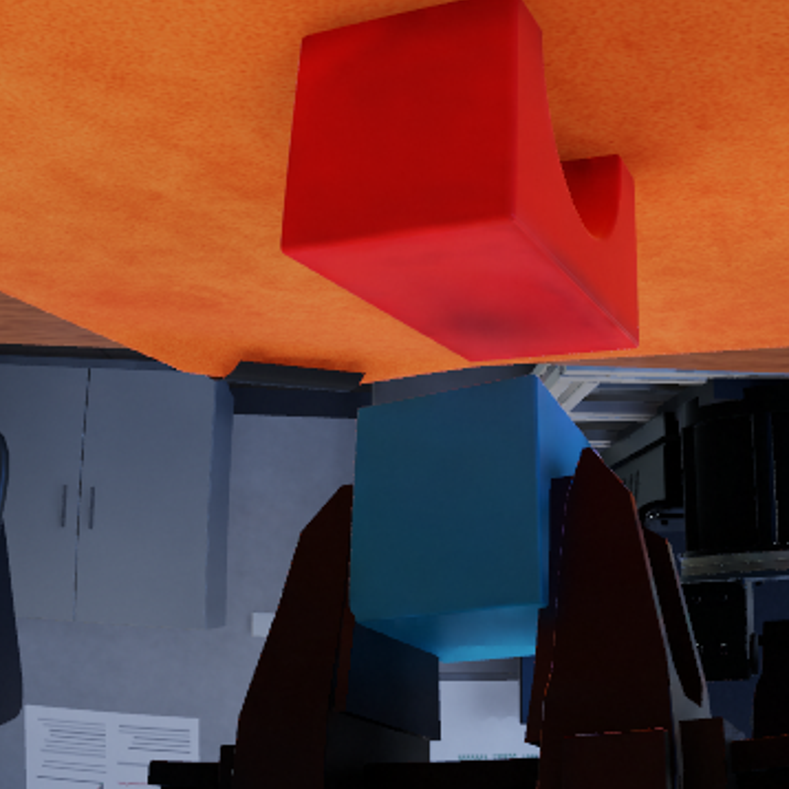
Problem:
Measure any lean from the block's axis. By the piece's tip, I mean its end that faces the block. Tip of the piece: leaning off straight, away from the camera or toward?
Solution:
Away

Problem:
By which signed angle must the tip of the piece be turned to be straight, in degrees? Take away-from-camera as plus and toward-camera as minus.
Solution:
-14°

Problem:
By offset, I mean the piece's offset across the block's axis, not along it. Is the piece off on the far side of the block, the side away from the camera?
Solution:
Yes

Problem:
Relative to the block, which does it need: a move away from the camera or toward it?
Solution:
toward

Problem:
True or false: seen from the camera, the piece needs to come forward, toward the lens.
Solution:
True
